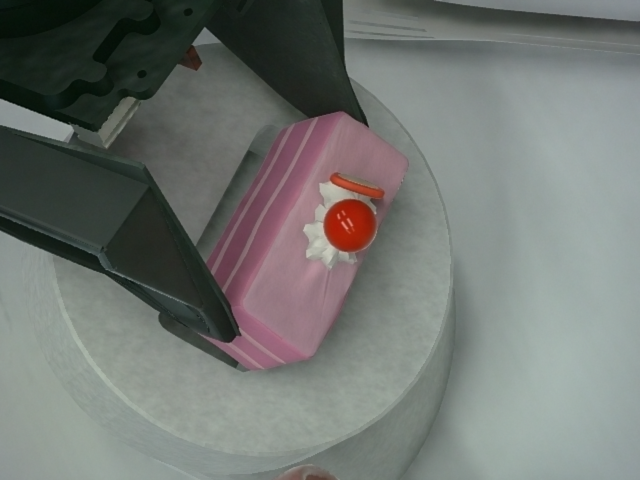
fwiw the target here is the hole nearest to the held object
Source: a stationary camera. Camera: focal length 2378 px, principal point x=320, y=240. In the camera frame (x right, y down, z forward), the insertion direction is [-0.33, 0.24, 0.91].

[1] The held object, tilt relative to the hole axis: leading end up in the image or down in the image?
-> Up

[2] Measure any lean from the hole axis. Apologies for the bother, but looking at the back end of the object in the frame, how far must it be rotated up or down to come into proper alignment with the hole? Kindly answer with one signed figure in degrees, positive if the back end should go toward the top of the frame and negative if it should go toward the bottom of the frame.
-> +3°

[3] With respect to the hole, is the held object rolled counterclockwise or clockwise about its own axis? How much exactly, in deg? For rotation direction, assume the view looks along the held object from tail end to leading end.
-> Clockwise, 2 degrees

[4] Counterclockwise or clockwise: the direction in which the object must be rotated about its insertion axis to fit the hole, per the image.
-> counterclockwise

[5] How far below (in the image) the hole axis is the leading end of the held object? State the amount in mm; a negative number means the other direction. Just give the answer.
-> 1.2
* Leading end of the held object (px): x=268, y=245
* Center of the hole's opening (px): x=256, y=244
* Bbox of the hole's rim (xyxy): [153, 114, 352, 378]
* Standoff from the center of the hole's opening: 4.1 mm
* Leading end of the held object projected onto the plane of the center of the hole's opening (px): x=263, y=249
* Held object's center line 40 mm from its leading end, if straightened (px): x=315, y=209
